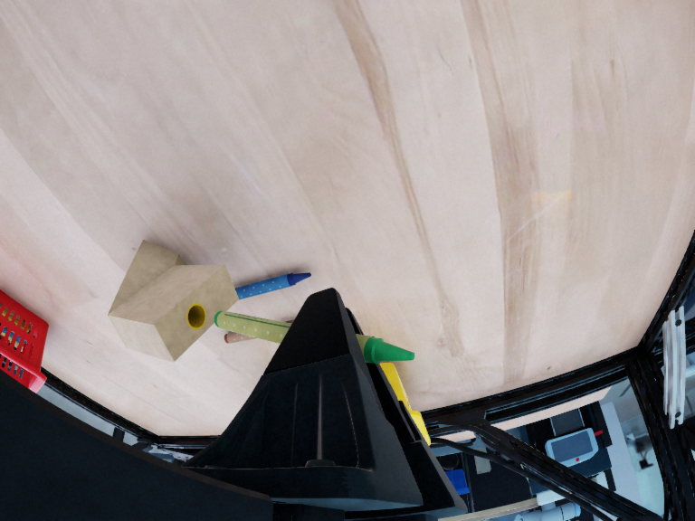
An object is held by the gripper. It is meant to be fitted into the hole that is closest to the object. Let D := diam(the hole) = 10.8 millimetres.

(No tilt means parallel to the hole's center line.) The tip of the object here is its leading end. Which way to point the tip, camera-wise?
Toward the camera.
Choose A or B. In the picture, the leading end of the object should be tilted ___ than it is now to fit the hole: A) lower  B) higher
A
